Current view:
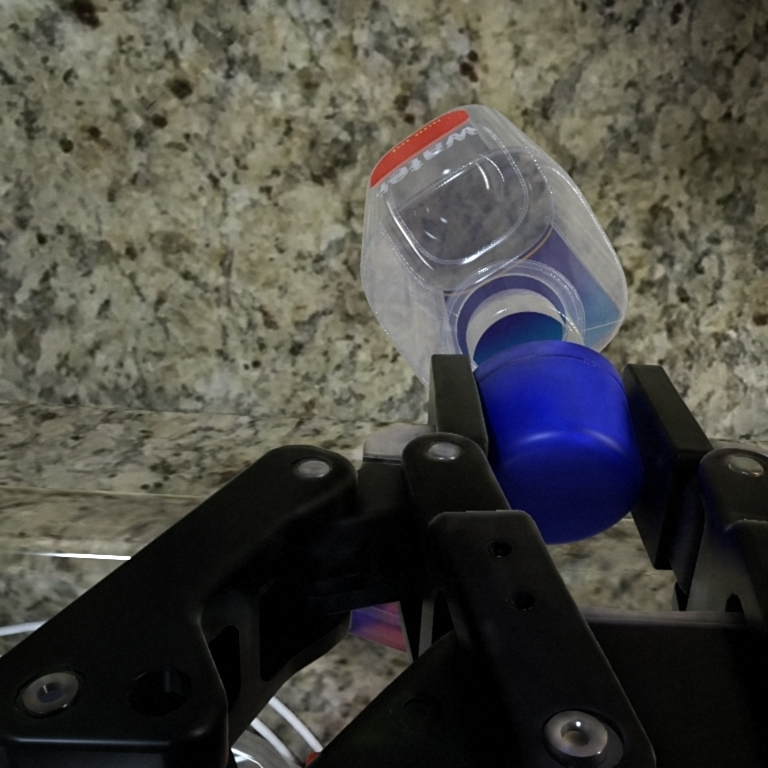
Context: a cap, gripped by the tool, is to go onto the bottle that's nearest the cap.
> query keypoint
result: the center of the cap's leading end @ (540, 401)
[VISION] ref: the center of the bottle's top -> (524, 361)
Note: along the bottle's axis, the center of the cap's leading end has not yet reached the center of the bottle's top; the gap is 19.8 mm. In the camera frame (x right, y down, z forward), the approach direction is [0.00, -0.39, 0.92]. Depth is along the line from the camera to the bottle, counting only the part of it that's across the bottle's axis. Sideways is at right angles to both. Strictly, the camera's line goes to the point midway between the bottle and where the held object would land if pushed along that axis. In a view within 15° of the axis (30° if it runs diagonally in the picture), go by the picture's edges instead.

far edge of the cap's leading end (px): (564, 453)
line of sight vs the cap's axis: 44.3°
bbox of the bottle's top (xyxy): [463, 302, 586, 416]

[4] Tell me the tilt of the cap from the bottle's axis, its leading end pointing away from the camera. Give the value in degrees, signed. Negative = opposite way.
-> -18.0
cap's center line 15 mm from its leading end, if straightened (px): (554, 437)

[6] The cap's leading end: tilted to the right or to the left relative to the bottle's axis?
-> right

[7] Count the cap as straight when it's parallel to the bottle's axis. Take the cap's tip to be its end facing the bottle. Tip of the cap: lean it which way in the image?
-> Left
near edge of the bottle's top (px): (503, 307)
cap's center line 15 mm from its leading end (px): (550, 461)

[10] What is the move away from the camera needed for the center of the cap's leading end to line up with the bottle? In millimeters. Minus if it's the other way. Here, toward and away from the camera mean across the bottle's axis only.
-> -0.5
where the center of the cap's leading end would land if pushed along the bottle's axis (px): (525, 363)
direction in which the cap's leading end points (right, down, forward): [0.01, -0.67, 0.74]
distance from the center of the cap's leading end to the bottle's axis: 0.5 mm
